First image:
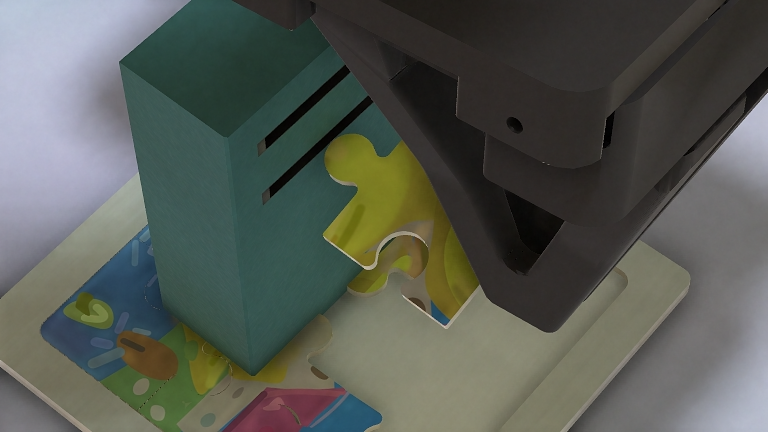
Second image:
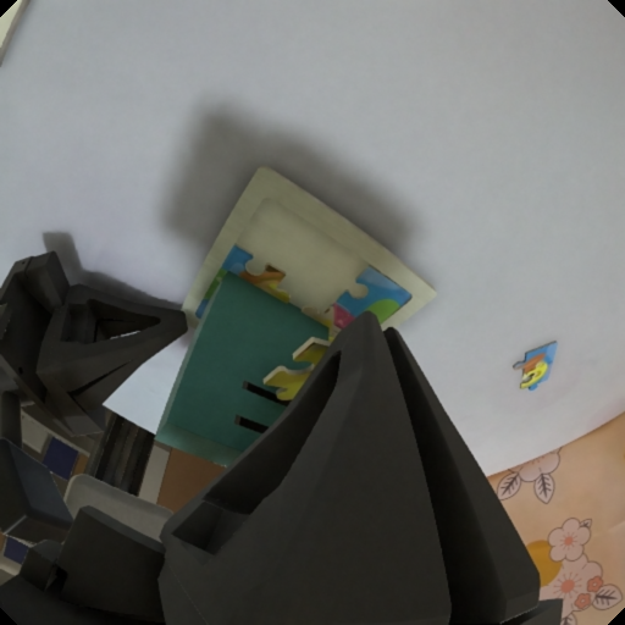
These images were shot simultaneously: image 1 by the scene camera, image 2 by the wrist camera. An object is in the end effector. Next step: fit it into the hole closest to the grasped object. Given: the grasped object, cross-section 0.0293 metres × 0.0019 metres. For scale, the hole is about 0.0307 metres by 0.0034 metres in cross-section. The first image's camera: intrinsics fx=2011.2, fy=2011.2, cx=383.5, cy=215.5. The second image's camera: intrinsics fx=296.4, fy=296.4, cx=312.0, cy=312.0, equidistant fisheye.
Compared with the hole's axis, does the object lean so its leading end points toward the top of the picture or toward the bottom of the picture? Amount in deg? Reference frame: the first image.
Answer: 0.6° up

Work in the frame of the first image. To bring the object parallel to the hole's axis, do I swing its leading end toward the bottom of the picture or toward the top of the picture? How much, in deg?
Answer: 0.6° down

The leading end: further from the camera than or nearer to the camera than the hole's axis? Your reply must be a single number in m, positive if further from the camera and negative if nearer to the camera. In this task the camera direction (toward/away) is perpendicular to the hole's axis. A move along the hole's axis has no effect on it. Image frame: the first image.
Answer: 0.001

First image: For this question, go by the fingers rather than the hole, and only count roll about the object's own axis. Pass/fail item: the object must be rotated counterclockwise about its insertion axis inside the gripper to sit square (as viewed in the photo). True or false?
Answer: False

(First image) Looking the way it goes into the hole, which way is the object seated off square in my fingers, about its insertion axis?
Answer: Counterclockwise

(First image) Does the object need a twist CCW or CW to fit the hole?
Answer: It needs a 16.0° twist CW.

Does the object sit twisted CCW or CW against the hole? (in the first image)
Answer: It sits twisted 16.0° CCW.
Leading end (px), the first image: (331, 145)
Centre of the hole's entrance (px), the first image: (325, 140)
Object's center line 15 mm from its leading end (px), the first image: (392, 189)
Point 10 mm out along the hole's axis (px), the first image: (366, 169)
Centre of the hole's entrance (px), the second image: (280, 400)
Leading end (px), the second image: (282, 397)
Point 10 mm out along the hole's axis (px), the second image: (294, 390)
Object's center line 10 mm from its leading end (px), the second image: (296, 387)
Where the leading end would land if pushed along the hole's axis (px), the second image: (280, 398)
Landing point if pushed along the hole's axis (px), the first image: (326, 142)
